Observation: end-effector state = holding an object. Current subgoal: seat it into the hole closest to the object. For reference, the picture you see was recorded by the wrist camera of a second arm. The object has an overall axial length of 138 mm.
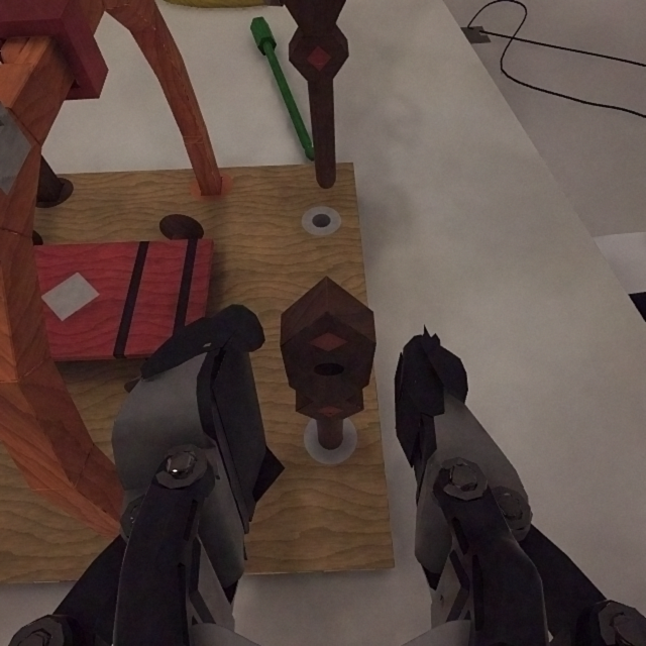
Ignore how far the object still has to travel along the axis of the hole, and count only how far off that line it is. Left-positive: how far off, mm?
-3.5 mm
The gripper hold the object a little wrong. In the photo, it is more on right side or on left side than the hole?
Right side
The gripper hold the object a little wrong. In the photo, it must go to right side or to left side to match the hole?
Left side
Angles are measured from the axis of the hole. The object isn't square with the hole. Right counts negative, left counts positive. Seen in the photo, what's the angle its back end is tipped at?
2°
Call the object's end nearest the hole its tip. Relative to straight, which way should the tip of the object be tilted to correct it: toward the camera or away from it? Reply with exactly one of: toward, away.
toward
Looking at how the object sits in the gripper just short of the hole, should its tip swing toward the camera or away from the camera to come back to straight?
Its tip should swing 6° toward the camera.
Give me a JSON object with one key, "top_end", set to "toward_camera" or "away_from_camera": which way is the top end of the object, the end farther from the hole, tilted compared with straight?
{"top_end": "toward_camera"}
